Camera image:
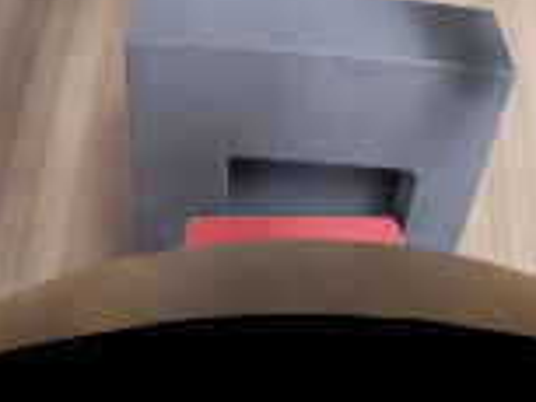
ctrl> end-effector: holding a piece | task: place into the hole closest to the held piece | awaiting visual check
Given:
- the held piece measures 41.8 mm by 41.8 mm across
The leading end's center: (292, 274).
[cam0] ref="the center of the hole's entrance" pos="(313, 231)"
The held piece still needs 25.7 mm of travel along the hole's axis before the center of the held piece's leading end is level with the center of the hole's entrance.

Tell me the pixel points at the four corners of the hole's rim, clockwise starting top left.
(224, 155), (420, 170), (386, 294), (220, 284)
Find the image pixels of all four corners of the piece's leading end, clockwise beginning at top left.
(189, 211), (397, 212), (377, 327), (205, 326)
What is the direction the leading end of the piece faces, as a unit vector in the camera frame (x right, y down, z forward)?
[0.02, -0.82, 0.57]
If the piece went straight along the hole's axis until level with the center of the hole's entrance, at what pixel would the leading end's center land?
(293, 193)
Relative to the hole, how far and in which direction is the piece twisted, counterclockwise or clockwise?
It's twisted 4° counterclockwise.
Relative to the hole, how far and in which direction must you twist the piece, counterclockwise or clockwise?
Twist it 4° clockwise.
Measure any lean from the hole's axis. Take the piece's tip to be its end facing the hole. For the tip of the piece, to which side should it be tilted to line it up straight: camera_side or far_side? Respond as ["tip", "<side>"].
["tip", "far_side"]
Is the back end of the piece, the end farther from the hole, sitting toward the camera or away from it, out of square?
Away from it
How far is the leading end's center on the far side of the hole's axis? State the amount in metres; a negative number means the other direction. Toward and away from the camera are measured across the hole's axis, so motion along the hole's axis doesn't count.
-0.0128
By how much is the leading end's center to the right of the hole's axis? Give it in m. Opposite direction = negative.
-0.0048
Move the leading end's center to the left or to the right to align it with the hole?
Right
